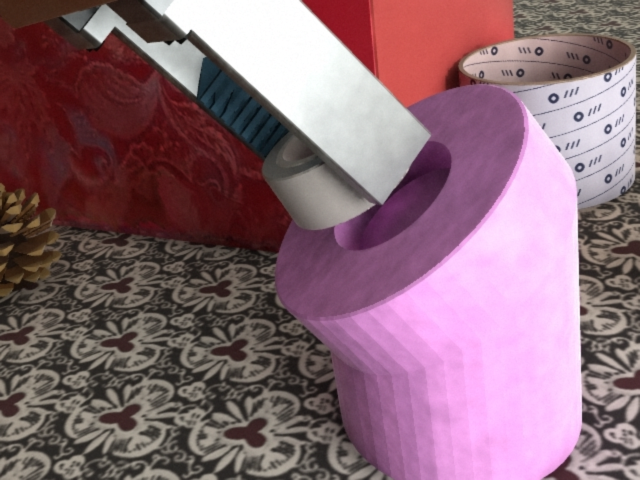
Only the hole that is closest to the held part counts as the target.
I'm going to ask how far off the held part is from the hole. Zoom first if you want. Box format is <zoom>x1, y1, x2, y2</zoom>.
<zoom>210, 70, 470, 330</zoom>
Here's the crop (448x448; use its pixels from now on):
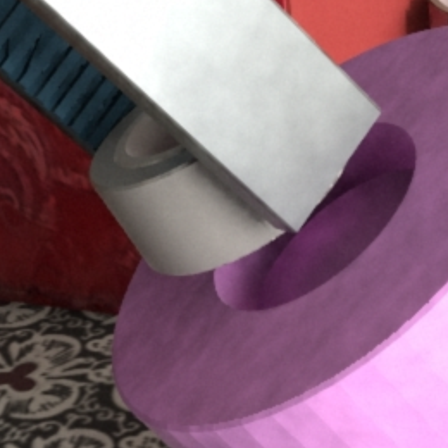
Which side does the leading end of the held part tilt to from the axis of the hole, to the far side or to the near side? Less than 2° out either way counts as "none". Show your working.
If it were straight, the held part would be seen about 64° from end-on
It's seen about 67° from end-on
Its tail end leans 67 - 64 = 3° to the far side, so its leading end points to the near side
So: Near side
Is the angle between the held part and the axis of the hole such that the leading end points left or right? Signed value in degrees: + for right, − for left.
-9
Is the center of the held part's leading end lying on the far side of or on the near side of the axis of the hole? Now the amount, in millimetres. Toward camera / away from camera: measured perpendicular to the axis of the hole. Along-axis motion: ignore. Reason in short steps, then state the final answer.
Leading end at x=247, y=199, hole at x=311, y=214
Gap along the axis ≈ 4.2 mm
Pushed straight in, it lands at x=262, y=216
Its miss has a component of 32.0 px to the far side
Scale that way ≈ 2.77 px/mm
Offset = 32.0 / 2.77 = 11.6 mm
So: 11.6 mm to the far side
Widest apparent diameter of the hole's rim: 250 px
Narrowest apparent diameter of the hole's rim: 116 px
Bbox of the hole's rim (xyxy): [214, 122, 415, 310]
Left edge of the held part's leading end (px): x=149, y=266
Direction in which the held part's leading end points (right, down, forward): [0.52, 0.75, 0.42]
